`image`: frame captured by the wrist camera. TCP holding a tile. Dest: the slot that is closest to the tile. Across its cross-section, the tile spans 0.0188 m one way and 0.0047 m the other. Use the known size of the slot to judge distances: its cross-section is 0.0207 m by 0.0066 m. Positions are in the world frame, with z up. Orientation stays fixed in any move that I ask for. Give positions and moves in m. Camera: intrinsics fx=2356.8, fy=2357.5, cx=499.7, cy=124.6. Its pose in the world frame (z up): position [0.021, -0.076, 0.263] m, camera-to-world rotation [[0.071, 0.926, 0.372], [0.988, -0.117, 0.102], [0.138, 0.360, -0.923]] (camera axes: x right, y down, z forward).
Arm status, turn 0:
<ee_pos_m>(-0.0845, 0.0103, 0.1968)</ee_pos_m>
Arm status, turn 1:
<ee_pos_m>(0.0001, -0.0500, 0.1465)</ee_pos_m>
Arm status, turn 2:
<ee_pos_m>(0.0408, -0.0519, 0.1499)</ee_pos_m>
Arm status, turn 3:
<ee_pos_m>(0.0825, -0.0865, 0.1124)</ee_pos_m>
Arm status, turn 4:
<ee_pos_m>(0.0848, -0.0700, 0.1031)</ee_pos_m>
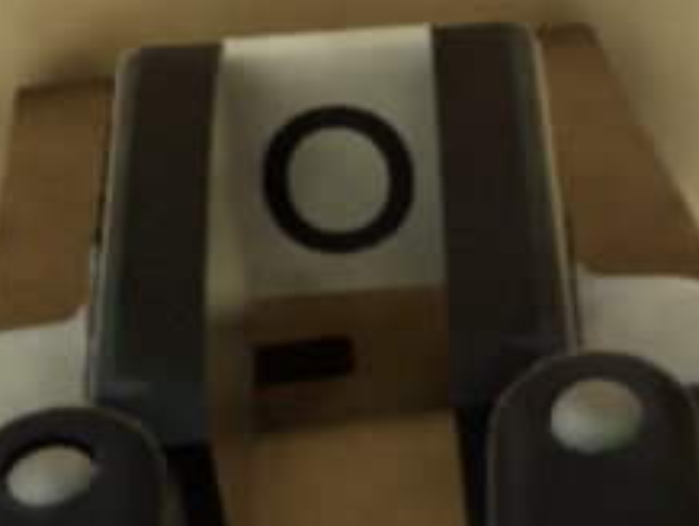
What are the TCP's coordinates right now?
(0.0848, -0.0700, 0.1031)
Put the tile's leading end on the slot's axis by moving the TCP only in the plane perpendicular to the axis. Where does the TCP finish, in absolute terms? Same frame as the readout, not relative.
(0.0848, -0.0805, 0.1045)
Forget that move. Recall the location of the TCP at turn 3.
(0.0825, -0.0865, 0.1124)
